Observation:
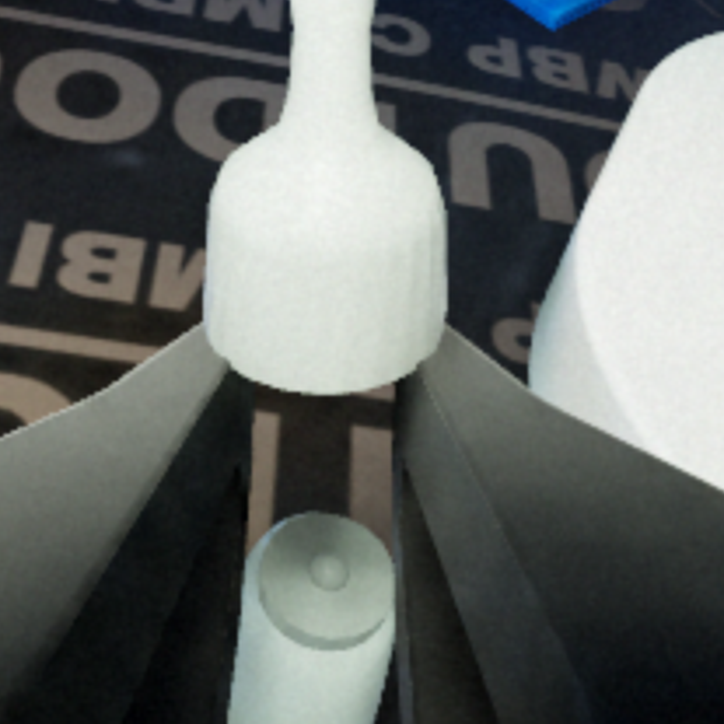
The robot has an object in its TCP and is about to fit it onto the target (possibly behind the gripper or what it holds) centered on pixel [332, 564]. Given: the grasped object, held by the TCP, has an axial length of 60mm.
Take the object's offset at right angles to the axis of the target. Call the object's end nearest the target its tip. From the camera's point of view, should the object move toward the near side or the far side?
Toward the far side.
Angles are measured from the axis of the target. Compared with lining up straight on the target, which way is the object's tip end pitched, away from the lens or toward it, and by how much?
Toward the lens, 10°
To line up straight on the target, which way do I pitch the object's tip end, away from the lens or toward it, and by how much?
Away from the lens, 10°
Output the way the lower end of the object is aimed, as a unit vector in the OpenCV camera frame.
[-0.04, 0.91, 0.41]
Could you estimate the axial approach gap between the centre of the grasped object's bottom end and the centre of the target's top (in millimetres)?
39.9
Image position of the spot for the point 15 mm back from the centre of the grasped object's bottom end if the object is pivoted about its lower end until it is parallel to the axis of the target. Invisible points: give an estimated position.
(369, 174)
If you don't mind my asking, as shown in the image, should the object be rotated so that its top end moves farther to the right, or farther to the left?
Its top end should move 13° farther to the right.
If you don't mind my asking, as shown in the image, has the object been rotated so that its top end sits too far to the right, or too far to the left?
Its top end sits 13° too far to the left.
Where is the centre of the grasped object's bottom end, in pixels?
(324, 320)
